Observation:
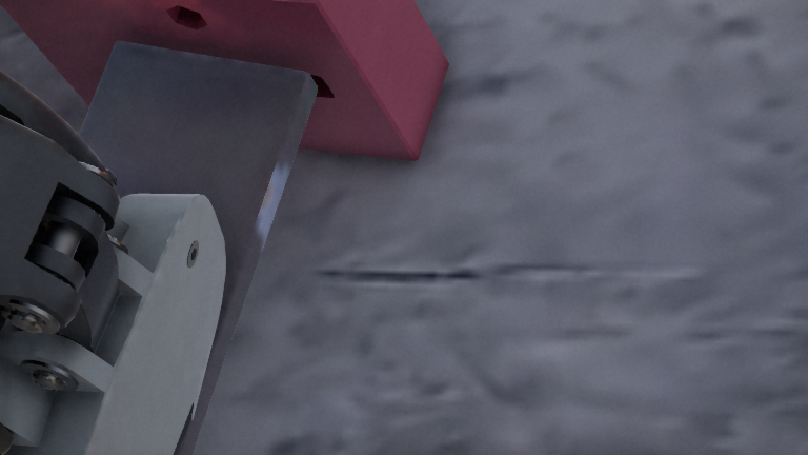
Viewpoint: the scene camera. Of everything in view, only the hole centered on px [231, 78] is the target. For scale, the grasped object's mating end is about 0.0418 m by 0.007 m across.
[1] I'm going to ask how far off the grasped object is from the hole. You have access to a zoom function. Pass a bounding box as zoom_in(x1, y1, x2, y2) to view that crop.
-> zoom_in(0, 0, 410, 410)
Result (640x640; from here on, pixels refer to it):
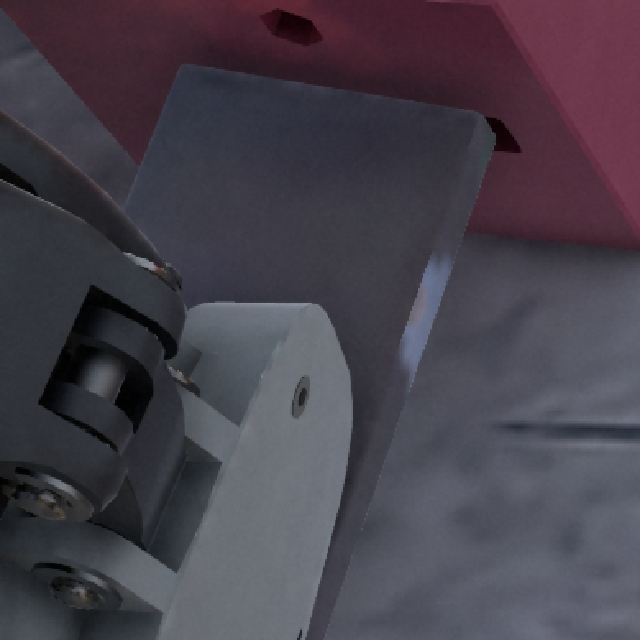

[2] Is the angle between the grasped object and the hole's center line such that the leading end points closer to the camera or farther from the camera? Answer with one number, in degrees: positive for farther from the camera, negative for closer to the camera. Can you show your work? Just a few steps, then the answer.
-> If it were straight, the grasped object would be seen about 65° from end-on
It's seen about 65° from end-on
Its tail end leans 65 - 65 = 0°
So: 0

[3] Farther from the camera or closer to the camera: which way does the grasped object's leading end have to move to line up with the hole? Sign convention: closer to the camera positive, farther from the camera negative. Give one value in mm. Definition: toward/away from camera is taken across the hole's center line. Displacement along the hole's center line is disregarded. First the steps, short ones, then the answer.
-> Leading end at (338, 94), hole at (361, 122)
Gap along the axis ≈ 3.0 mm
Pushed straight in, it lands at (346, 73)
Its miss has a component of 40.3 px closer to the camera
Scale that way ≈ 3.46 px/mm
Offset = 40.3 / 3.46 = 11.6 mm
So: -11.6

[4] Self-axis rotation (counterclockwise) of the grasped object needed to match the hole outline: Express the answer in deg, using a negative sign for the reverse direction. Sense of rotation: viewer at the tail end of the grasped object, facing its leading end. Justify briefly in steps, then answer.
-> Across its leading end, its midline runs from (190, 73) to (492, 116)
Matched to the hole, that would run from (196, 80) to (488, 109)
So it's rolled about 5° clockwise
So: 5

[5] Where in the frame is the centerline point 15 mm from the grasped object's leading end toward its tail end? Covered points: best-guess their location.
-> (298, 200)

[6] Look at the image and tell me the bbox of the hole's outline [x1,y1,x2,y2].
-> [202, 91, 524, 154]

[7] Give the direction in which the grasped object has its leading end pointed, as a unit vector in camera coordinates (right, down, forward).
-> [0.29, -0.88, 0.37]
